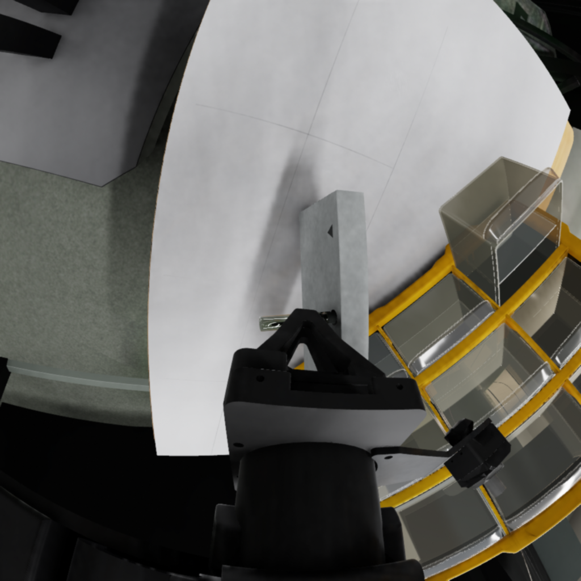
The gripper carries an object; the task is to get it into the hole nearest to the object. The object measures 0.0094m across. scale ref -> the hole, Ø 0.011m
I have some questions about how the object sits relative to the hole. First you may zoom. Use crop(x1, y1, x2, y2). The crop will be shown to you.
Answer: crop(290, 270, 390, 370)
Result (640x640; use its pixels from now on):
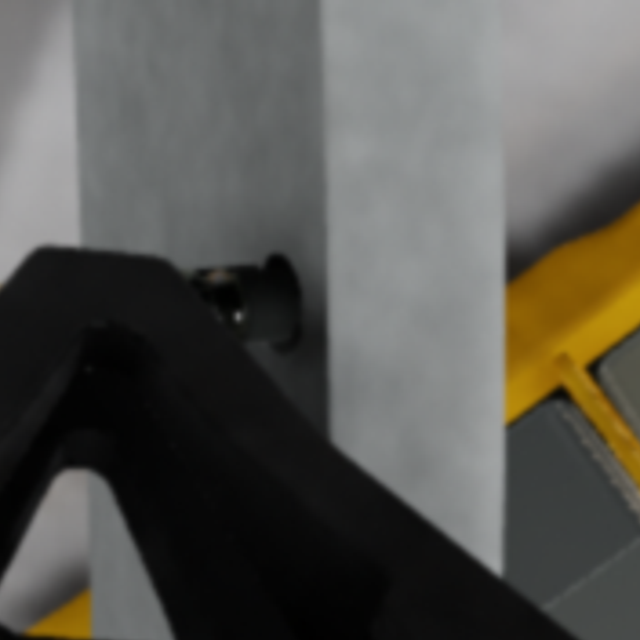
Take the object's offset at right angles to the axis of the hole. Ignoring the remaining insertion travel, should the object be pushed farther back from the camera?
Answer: Yes.
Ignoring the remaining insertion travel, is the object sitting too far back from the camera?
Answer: No.
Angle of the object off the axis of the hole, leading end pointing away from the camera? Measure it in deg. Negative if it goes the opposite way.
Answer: -1
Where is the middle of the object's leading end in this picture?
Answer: [285, 303]
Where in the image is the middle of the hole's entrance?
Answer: [280, 304]
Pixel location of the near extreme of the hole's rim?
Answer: [302, 301]
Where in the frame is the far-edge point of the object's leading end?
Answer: [270, 305]
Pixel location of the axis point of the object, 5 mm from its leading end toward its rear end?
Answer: [241, 308]
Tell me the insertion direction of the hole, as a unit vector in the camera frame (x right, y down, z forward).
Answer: [0.95, -0.05, 0.30]
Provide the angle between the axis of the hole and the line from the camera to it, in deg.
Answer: 65°
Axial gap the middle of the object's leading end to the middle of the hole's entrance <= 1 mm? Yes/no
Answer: Yes
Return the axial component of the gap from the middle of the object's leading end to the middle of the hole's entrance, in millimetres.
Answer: 1 mm
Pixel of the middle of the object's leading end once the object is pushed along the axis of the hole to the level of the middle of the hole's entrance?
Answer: [289, 303]
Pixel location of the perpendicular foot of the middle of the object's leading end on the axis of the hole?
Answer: [275, 304]
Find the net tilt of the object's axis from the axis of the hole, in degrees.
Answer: 1°
